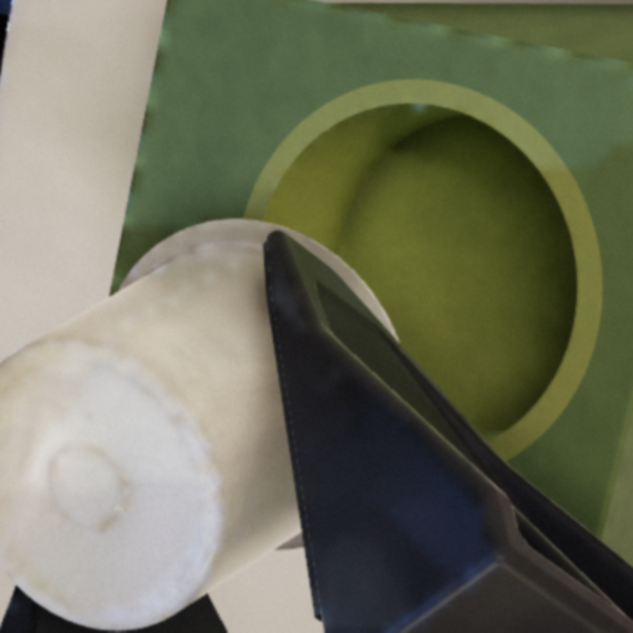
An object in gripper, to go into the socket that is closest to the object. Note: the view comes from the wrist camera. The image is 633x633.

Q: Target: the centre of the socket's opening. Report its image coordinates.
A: [405, 280]

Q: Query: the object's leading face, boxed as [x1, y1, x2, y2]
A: [103, 219, 411, 547]

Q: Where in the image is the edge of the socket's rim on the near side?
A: [574, 248]

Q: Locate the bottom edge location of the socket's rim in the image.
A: [436, 458]

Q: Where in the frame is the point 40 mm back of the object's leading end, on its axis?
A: [105, 474]

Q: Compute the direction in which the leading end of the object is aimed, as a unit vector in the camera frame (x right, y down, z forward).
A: [0.41, -0.15, 0.90]

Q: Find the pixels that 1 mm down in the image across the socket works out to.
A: 6.9

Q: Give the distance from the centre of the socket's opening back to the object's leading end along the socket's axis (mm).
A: 8.2 mm

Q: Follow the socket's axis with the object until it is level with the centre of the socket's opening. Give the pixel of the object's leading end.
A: [278, 379]

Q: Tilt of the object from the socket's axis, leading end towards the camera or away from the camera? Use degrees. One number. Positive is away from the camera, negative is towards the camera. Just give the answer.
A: 5

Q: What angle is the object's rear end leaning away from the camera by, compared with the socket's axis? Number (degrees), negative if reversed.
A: -5

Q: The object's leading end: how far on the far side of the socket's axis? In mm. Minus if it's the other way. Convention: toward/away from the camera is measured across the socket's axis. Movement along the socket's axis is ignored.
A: 24.4

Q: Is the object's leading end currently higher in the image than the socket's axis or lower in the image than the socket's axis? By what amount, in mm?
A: Lower, 11.5 mm

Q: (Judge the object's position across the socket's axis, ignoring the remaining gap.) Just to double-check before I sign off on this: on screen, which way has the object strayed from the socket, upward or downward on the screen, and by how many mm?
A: Downward, 11.5 mm
